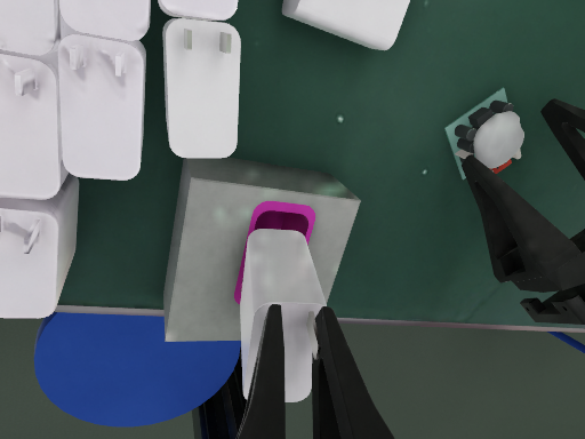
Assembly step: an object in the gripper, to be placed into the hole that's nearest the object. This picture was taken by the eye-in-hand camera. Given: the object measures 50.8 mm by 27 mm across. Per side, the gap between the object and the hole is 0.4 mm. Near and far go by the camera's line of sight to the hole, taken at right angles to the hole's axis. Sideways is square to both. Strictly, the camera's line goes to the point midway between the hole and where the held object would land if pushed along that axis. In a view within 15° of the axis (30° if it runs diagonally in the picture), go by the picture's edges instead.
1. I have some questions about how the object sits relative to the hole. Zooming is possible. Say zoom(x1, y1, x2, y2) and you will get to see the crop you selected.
zoom(110, 109, 440, 439)
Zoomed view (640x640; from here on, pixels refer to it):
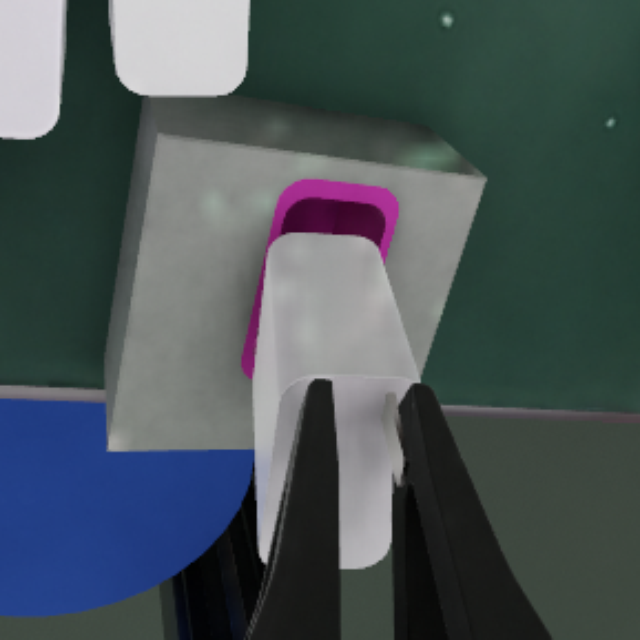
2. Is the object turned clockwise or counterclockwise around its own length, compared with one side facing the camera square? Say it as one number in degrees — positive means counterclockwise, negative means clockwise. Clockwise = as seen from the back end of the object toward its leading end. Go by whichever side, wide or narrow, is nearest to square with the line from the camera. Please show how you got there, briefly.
Across its leading end, its midline runs from (259, 320) to (367, 324)
Square to the camera, that would run from (260, 331) to (367, 313)
So it's rolled about 14° clockwise
Final answer: -14
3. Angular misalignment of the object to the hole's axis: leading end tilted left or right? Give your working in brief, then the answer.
Leading end at (314, 322)
50 mm back along its center line: (337, 477)
If it were straight, that would be at (379, 464)
The difference has a component of 43.3 px left
At about 5.26 px/mm, that's 43.3 / 5.26 = 8.2 mm
Its back end leans asin(8.2 / 50) = 9° that way, so its leading end points right
Final answer: right
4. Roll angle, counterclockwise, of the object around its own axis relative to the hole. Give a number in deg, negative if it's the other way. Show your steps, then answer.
Across its leading end, its midline runs from (259, 320) to (367, 324)
Matched to the hole, that would run from (260, 315) to (366, 329)
So it's rolled about 6° counterclockwise
Final answer: 6
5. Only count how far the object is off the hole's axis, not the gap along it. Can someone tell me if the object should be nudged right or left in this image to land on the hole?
It should be nudged right.
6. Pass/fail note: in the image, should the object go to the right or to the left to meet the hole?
To the right
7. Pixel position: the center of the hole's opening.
(318, 288)
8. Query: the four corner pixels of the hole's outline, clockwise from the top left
(289, 194), (391, 206), (344, 370), (248, 367)
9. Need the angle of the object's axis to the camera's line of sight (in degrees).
37
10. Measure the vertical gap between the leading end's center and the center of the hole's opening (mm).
14.1
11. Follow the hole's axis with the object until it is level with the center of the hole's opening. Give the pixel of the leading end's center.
(300, 293)
